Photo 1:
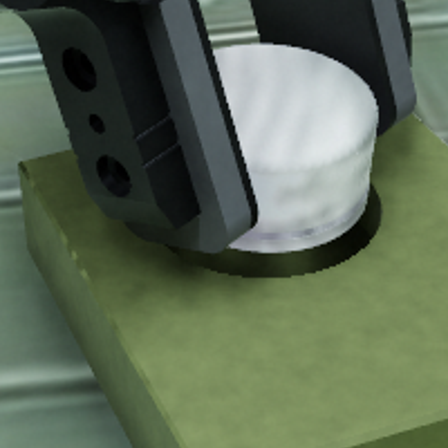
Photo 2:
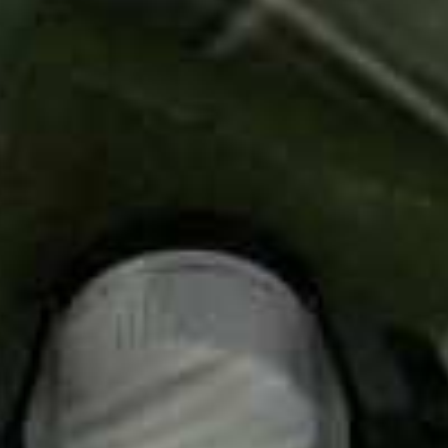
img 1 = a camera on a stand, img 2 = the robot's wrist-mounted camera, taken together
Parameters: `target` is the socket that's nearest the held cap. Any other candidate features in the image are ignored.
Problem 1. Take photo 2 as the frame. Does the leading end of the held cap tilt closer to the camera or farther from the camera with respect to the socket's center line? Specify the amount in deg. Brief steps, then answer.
Leading end at [184, 342]
10 mm back along its center line: [187, 401]
If it were straight, that would be at [187, 396]
The difference has a component of 5.3 px farther from the camera
At about 6.11 px/mm, that's 5.3 / 6.11 = 0.9 mm
Its tail end leans asin(0.9 / 10) = 5° that way, so its leading end points closer to the camera
=> Closer, 5°

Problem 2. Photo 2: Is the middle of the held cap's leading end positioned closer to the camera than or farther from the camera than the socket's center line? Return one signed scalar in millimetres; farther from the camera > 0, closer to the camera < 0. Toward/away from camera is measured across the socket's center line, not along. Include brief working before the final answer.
Photo 2: leading end at [184, 342], socket at [185, 323]
Photo 1: leading end at [261, 184], socket at [262, 206]
Let g be the gap along the axis, d the offset away from photo 2's camera, and s the offset to the right in photo 2
s ≈ -0.2 mm
In photo 2 it looks 2.4 mm out along the axis: 0.63 g + 0.78 d = 2.4
In photo 1 it looks 3.2 mm out along the axis: 0.81 g - 0.37 d + 0.46 s = 3.2
Solving: g = 4.0 mm, d = -0.2 mm
=> -0.2

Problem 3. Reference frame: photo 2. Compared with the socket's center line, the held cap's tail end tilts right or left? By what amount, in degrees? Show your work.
Leading end at [184, 342]
10 mm back along its center line: [187, 401]
If it were straight, that would be at [187, 396]
The difference has a component of 0.9 px left
At about 8.34 px/mm, that's 0.9 / 8.34 = 0.1 mm
Its tail end leans asin(0.1 / 10) = 1° that way, so its leading end points right
=> Left, 1°

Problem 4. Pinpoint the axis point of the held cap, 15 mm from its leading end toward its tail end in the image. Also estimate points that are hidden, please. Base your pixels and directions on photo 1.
[267, 104]

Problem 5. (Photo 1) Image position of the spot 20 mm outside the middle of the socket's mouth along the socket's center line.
[262, 95]

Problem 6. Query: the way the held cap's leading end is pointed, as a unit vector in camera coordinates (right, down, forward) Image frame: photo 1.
[0.06, 0.80, 0.60]

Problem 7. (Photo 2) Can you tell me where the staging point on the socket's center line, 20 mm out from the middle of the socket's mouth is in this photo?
[191, 431]

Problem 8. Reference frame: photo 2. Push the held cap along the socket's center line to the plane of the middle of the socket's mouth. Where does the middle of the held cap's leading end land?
[183, 323]

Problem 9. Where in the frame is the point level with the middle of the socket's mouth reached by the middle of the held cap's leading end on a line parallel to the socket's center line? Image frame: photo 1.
[261, 206]
